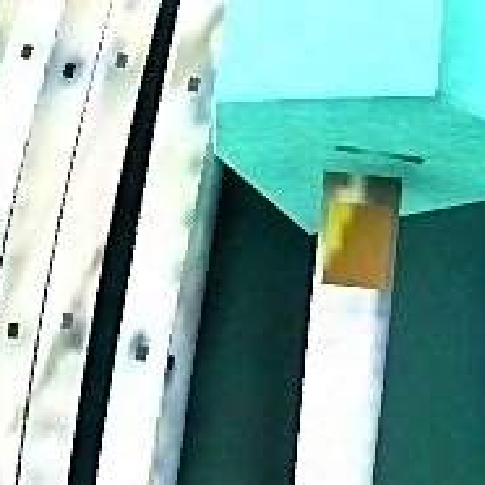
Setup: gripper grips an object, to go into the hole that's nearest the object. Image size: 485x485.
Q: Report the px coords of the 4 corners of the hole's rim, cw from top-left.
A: [337, 144], [429, 159], [423, 164], [333, 150]

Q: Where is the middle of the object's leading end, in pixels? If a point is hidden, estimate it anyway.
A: [363, 175]

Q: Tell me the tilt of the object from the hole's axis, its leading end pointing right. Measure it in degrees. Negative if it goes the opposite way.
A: -1

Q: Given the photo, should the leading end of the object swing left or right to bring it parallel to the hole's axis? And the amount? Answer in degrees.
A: Right, 1°

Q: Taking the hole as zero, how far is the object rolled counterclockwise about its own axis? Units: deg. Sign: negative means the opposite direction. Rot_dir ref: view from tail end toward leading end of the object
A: 6

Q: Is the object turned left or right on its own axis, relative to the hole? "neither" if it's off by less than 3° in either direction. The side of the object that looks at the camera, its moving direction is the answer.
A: Left

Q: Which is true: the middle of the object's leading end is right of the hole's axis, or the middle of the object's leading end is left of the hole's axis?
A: Left

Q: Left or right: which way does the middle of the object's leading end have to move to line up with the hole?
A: Right

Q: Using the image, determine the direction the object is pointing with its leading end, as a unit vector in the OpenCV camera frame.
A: [0.09, -0.99, -0.12]

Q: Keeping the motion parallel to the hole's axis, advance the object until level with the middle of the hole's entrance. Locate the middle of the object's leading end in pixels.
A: [364, 165]

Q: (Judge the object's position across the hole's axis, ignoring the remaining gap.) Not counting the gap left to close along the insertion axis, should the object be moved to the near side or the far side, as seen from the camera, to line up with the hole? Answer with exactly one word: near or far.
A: near

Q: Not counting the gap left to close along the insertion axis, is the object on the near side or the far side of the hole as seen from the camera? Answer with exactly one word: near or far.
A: far

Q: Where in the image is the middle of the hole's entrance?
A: [381, 154]

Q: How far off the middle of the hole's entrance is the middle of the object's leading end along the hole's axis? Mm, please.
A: 1.1 mm

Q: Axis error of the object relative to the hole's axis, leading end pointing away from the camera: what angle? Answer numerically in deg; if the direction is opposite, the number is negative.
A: -5

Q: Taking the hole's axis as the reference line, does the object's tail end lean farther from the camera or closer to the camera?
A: Farther

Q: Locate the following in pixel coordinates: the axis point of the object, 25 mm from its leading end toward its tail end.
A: [342, 390]
